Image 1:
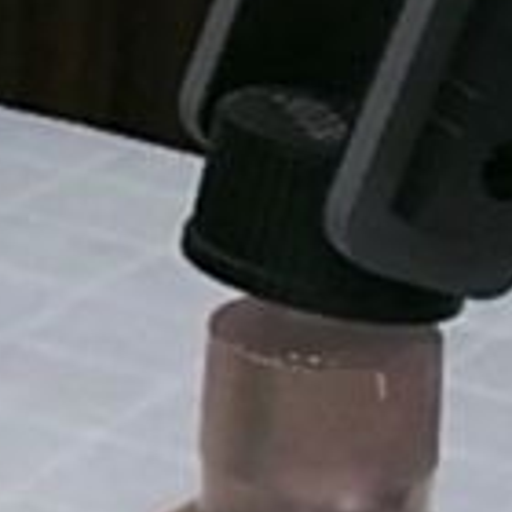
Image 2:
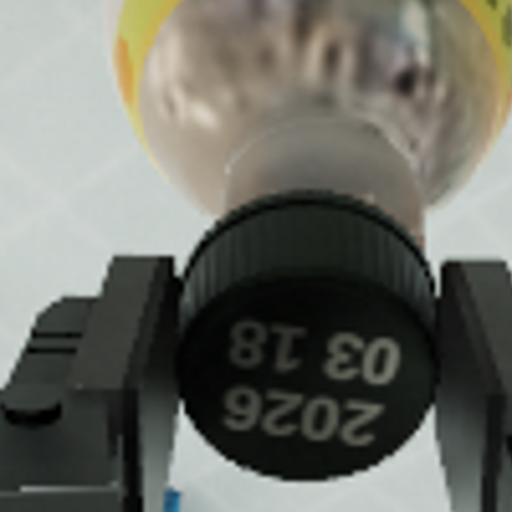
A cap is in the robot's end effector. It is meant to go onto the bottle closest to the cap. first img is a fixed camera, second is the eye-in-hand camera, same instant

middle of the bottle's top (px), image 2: (323, 274)
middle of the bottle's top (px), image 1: (326, 331)
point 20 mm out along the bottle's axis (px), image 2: (326, 391)
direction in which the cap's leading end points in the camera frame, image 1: [-0.21, 0.94, 0.26]
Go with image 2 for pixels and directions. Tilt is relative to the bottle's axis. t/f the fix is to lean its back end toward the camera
false
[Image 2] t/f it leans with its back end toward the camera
true
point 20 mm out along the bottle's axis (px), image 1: (340, 150)
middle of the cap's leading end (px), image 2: (307, 303)
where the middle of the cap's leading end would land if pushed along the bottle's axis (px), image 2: (306, 274)
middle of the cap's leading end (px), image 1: (321, 277)
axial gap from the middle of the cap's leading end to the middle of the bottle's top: 5.3 mm
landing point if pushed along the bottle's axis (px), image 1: (317, 324)
